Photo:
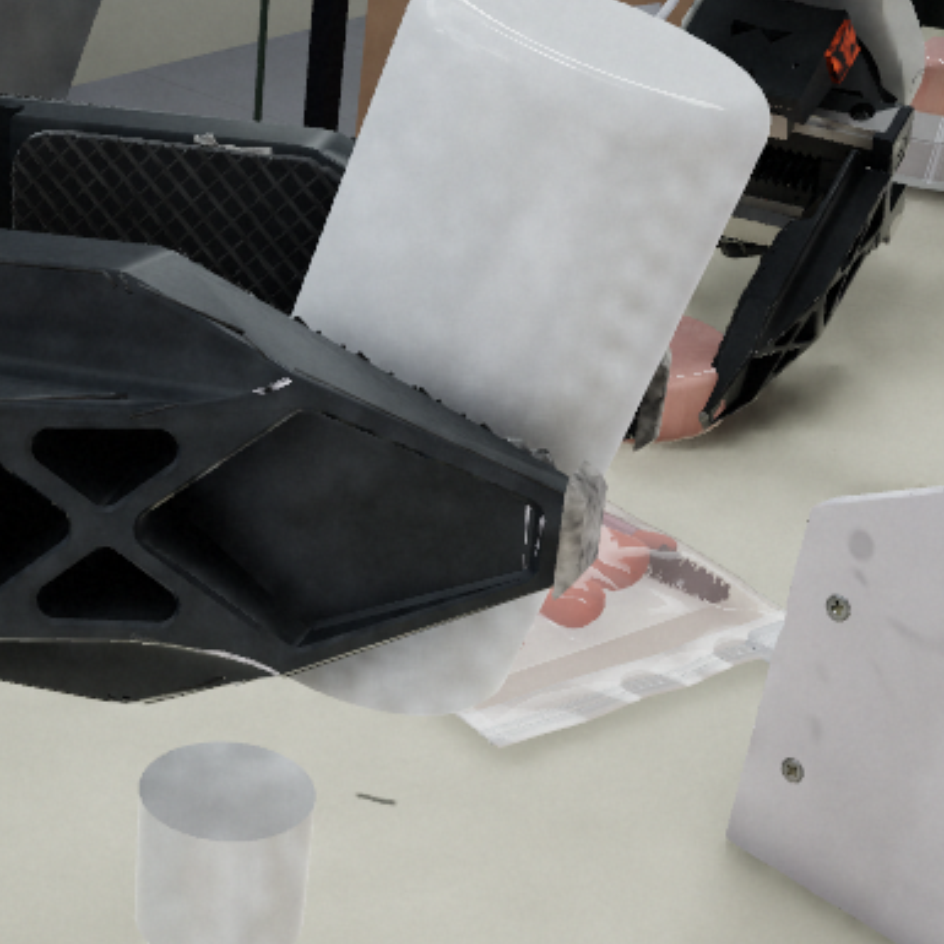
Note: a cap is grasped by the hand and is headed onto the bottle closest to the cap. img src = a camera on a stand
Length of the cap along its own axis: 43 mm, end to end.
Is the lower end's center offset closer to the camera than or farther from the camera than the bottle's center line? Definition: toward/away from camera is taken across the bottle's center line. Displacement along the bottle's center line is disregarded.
closer
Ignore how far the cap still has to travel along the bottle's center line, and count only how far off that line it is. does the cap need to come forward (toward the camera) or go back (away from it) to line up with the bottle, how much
back, 3.2 mm
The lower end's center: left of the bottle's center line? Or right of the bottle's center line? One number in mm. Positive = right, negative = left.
+8.5
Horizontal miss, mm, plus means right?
8.5 mm
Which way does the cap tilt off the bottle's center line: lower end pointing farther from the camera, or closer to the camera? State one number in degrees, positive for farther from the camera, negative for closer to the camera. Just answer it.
+1
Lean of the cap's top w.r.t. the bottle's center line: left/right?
right
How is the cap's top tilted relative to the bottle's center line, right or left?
right
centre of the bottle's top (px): (227, 781)
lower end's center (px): (352, 616)
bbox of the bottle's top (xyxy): [138, 732, 315, 833]
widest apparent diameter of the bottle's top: 177 px
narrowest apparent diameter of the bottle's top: 98 px
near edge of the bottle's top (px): (221, 833)
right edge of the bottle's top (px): (317, 788)
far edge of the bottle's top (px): (233, 733)
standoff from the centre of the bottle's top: 17.6 mm
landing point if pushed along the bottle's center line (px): (331, 812)
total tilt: 15 deg
